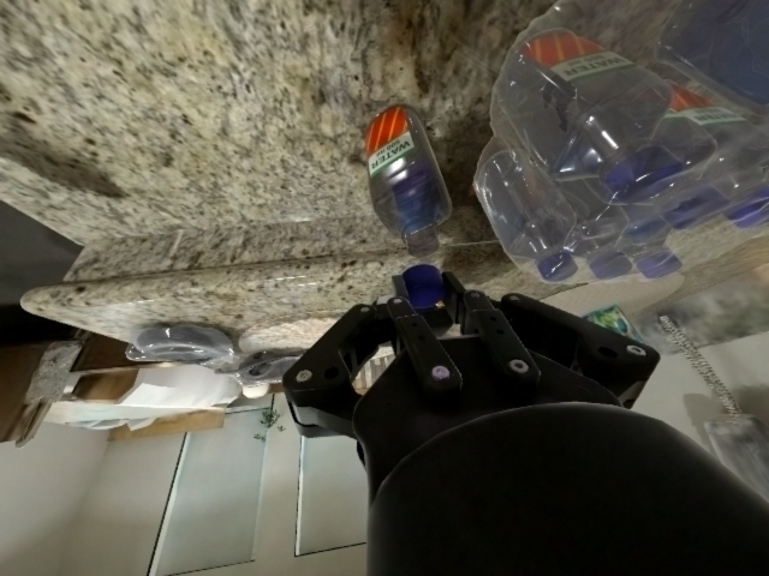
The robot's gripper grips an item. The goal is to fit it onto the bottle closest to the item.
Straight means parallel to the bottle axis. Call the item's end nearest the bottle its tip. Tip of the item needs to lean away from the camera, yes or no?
No
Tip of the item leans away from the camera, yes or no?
Yes
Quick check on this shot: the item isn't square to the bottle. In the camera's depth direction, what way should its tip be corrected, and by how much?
Toward the camera, 10°
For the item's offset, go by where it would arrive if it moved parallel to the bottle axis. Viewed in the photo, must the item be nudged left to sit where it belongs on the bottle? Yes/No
No
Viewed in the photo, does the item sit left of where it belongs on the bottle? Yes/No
Yes
